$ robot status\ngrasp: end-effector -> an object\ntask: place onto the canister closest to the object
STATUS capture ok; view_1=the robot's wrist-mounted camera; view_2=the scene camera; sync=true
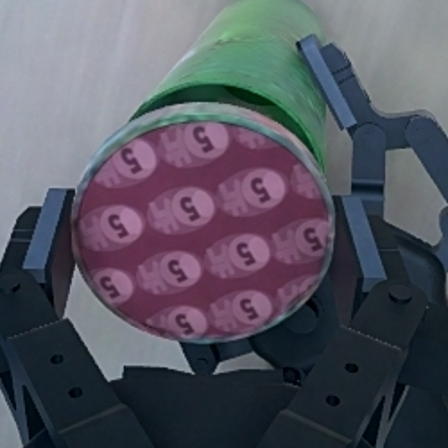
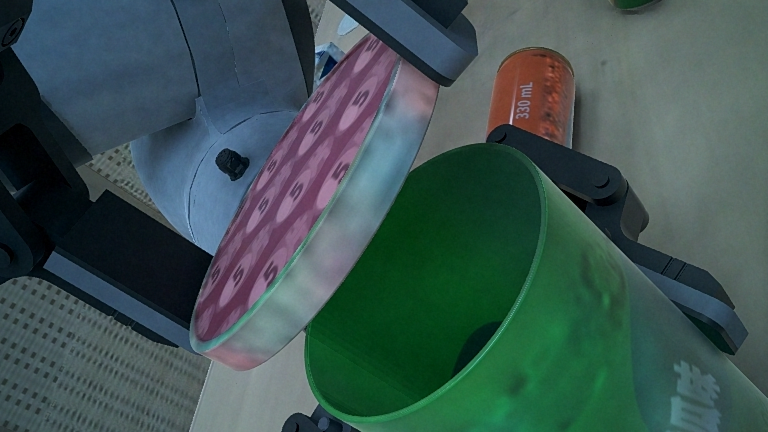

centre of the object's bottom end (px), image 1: [202, 221]
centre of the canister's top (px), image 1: [215, 186]
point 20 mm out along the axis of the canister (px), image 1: [204, 211]
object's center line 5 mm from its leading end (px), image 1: [202, 231]
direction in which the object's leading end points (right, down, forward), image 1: [0.02, -0.41, 0.91]
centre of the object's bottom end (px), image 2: [323, 200]
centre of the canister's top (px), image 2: [410, 269]
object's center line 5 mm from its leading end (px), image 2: [301, 186]
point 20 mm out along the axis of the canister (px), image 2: [342, 216]
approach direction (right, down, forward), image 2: [0.68, 0.55, 0.49]
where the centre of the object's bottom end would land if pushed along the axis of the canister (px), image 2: [409, 266]
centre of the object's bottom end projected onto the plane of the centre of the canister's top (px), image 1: [215, 188]

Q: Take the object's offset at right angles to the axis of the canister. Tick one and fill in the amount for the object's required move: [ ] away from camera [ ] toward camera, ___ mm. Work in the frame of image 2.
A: Toward camera, 0.8 mm

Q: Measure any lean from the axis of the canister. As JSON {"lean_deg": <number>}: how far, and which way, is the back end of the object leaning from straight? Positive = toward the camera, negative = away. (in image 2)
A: {"lean_deg": -10}

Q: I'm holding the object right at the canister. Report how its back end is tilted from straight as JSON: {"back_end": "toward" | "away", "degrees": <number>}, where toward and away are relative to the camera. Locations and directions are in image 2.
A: {"back_end": "away", "degrees": 10}

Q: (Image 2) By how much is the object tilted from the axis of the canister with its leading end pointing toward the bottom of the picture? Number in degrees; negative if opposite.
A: -6

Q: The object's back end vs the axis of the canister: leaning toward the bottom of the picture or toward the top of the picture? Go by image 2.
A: down
